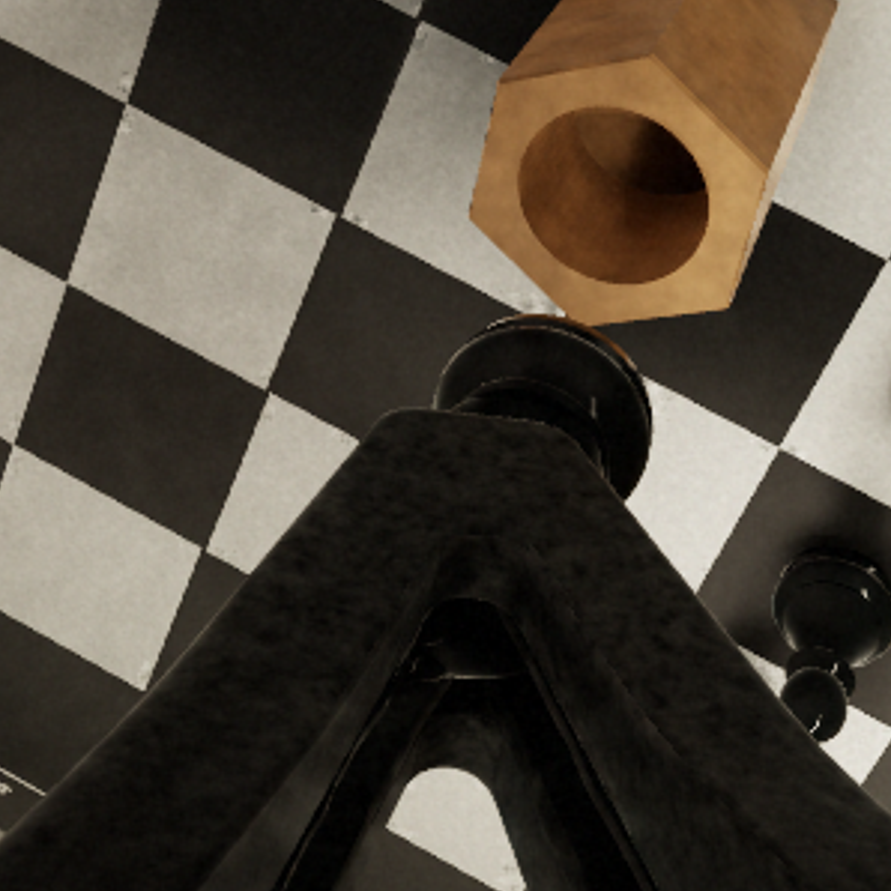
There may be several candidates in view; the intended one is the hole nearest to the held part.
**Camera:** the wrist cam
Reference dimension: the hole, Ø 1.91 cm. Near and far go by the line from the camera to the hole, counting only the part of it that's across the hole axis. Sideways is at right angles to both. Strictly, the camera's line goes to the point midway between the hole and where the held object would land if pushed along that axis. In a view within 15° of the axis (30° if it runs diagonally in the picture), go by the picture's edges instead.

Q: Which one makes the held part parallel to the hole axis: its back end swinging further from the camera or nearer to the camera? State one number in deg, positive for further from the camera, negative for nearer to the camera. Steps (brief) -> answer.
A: If it were straight, the held part would be seen about 38° from end-on
It's seen about 38° from end-on
Its back end leans 38 - 38 = 0°
Answer: 0

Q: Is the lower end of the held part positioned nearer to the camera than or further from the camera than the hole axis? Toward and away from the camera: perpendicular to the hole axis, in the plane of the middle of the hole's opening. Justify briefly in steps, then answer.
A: Leading end at (554, 399), hole at (612, 197)
Gap along the axis ≈ 25.6 mm
Pushed straight in, it lands at (631, 251)
Its miss has a component of 38.5 px further from the camera
Scale that way ≈ 8.82 px/mm
Offset = 38.5 / 8.82 = 4.4 mm
Answer: Further

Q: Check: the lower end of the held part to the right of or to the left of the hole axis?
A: Right

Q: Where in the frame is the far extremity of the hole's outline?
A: (573, 270)

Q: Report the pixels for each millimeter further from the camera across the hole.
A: 8.9

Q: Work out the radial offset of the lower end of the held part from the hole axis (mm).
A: 6.0 mm
